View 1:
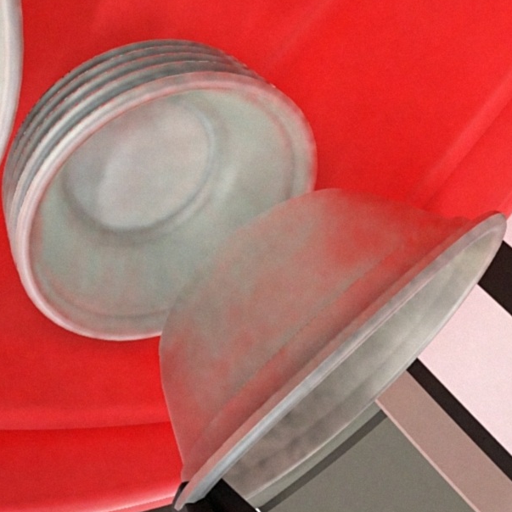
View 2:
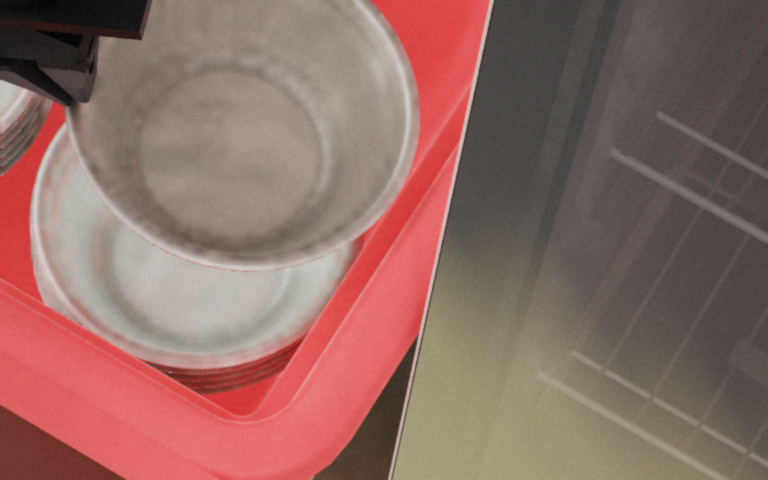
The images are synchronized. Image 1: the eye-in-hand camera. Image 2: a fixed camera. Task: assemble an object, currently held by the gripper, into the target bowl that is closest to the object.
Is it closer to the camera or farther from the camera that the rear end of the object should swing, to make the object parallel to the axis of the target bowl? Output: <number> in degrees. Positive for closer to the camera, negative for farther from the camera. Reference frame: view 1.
4

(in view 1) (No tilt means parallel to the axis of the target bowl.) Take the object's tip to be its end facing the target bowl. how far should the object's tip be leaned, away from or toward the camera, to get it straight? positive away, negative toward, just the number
+4°

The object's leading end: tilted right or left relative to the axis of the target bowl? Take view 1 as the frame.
Left
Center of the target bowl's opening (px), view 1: [185, 232]
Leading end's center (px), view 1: [263, 284]
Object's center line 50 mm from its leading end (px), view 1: [353, 379]
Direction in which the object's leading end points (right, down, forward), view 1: [-0.65, -0.59, 0.48]
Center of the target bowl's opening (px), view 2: [200, 210]
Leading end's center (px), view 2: [228, 154]
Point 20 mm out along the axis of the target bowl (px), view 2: [200, 192]
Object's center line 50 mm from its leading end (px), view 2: [242, 107]
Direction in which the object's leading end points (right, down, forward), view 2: [-0.17, 0.37, 0.92]
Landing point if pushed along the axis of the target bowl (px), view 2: [226, 195]
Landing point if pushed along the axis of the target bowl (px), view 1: [210, 215]

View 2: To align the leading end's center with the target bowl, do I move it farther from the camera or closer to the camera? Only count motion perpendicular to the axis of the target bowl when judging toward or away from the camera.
Closer

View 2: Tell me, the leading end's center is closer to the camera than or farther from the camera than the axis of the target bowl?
Farther
